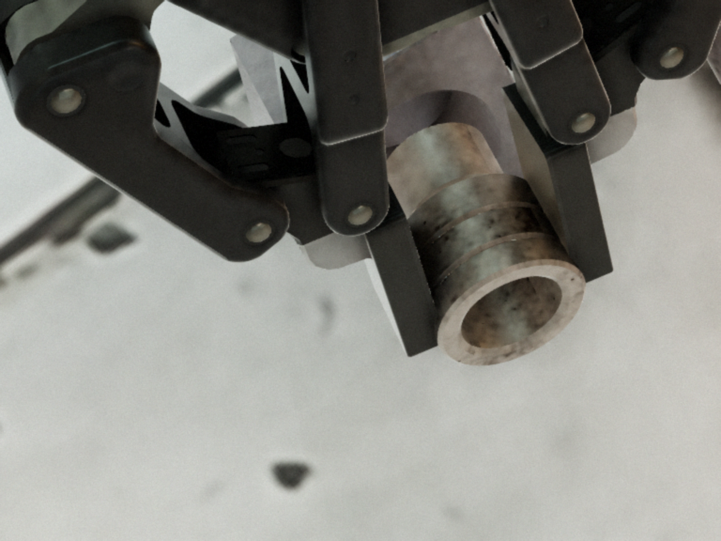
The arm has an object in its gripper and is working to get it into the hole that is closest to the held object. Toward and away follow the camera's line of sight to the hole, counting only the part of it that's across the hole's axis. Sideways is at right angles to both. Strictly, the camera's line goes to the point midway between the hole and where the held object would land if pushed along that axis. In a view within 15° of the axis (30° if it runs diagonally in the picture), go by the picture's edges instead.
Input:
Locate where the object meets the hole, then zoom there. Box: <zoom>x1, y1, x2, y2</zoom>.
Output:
<zoom>200, 80, 550, 430</zoom>
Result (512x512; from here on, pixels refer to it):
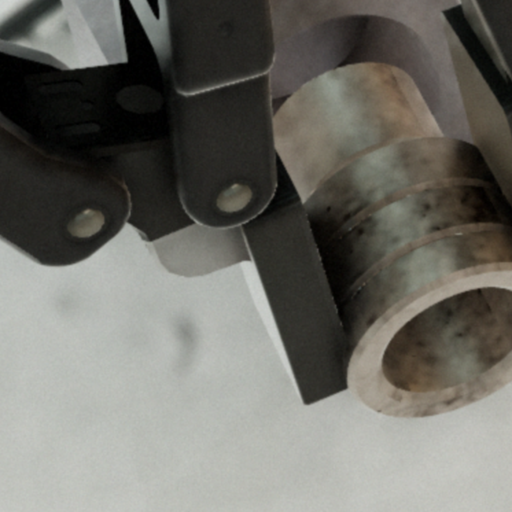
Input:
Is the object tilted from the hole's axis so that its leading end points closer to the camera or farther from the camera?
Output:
closer
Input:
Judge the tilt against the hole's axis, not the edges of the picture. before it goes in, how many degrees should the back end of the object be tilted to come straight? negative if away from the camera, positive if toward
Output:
+10°
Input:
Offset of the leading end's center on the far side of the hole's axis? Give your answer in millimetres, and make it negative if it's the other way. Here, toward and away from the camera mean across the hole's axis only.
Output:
0
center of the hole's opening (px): (335, 109)
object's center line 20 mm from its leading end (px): (394, 221)
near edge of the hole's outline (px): (289, 36)
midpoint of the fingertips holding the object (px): (423, 289)
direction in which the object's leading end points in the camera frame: [-0.34, -0.74, 0.58]
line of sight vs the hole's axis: 42°
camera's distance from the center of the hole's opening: 39.4 cm
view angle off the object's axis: 53°
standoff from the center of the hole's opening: 3 mm
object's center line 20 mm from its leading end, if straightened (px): (392, 202)
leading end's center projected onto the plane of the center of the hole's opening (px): (333, 107)
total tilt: 11°
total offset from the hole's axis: 0 mm
